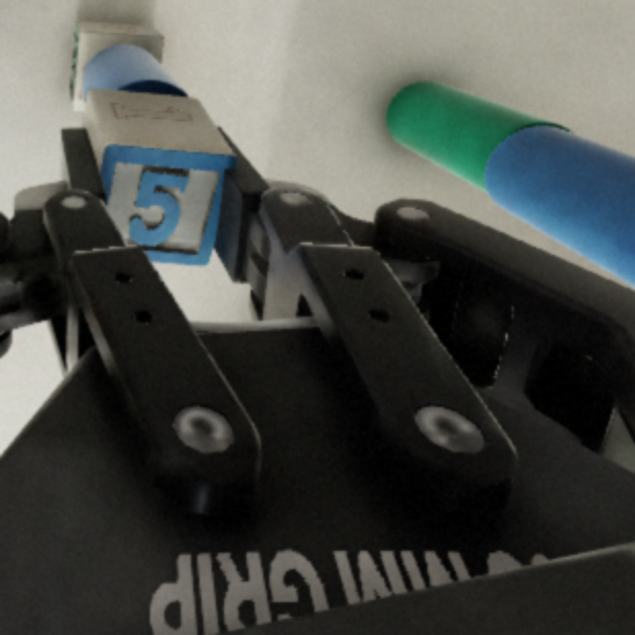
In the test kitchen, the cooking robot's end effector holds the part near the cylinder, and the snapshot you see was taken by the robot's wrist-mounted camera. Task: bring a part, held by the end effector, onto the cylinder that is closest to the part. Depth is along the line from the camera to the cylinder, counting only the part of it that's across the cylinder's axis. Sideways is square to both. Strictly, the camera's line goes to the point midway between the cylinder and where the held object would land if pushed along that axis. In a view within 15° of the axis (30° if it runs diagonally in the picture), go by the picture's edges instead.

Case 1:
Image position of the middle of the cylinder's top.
(148, 132)
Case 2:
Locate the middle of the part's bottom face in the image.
(134, 143)
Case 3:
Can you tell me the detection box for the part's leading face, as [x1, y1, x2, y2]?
[71, 87, 201, 196]
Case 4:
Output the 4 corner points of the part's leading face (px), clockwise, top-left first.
(88, 87), (201, 98), (177, 196), (71, 186)
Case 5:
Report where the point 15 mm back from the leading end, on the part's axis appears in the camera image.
(145, 173)
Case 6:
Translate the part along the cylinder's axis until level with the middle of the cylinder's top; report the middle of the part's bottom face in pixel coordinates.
(131, 138)
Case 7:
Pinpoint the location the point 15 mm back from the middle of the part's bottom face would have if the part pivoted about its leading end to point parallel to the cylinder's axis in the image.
(142, 162)
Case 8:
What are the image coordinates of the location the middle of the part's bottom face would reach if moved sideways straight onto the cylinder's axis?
(151, 138)
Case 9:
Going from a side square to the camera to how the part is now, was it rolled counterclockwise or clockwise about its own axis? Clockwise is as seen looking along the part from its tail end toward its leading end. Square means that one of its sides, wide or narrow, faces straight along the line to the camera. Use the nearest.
clockwise
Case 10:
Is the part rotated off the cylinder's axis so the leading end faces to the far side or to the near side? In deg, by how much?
11° to the near side
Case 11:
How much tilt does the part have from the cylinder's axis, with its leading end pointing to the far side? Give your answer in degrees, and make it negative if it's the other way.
-11
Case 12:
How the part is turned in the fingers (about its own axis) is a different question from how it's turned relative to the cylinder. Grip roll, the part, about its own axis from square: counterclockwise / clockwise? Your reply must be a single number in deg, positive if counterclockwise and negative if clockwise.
-7
